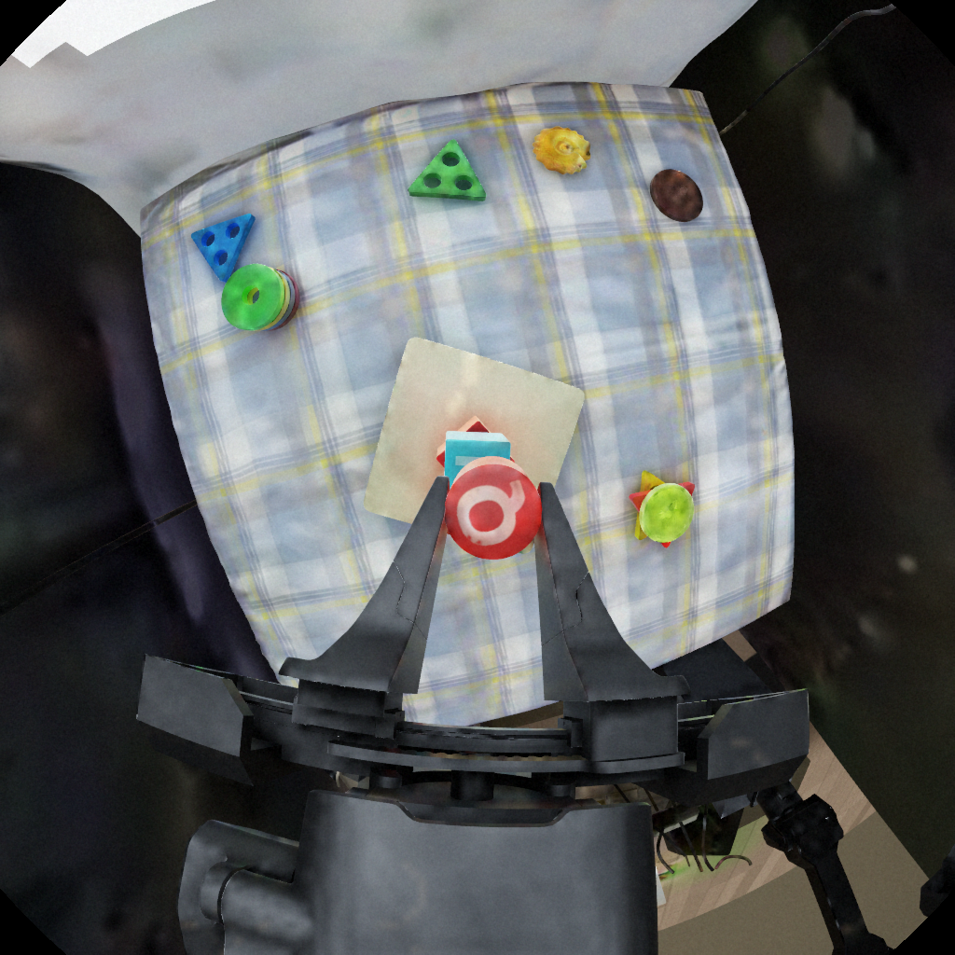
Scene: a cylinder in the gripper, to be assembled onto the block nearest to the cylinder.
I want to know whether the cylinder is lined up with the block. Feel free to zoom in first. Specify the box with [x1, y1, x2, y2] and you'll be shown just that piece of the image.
[390, 410, 550, 570]
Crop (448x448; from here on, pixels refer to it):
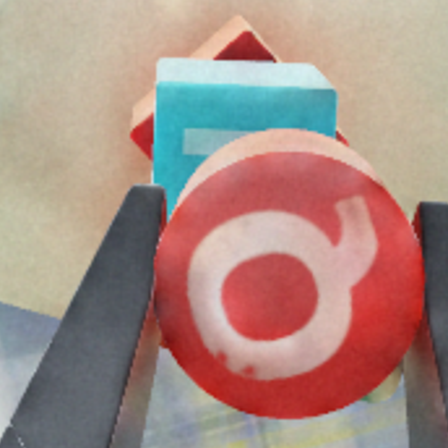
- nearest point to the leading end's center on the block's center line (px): (258,231)

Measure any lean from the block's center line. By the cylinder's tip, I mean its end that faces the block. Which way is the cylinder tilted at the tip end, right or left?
Right

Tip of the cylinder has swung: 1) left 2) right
2

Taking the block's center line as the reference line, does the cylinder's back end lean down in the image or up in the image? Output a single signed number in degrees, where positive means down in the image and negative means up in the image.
-5

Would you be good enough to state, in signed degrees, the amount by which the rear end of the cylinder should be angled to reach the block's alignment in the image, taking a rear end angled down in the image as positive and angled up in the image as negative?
+5°
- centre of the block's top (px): (243,176)
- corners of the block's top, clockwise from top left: (154,80), (340,88), (327,268), (148,262)
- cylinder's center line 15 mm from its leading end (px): (287,265)

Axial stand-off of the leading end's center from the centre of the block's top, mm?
Hard to tell from nearly end-on: roughly 26 to 47 mm. A look from the side would settle it.

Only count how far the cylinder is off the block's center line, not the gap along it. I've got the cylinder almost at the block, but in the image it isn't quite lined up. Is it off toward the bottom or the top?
bottom

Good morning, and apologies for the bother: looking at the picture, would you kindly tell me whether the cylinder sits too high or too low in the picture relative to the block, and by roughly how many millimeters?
Too low, by 1.6 mm

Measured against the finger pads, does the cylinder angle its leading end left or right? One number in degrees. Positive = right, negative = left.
0
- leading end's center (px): (285,242)
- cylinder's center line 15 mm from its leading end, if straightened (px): (296,276)
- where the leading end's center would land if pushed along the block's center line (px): (265,186)
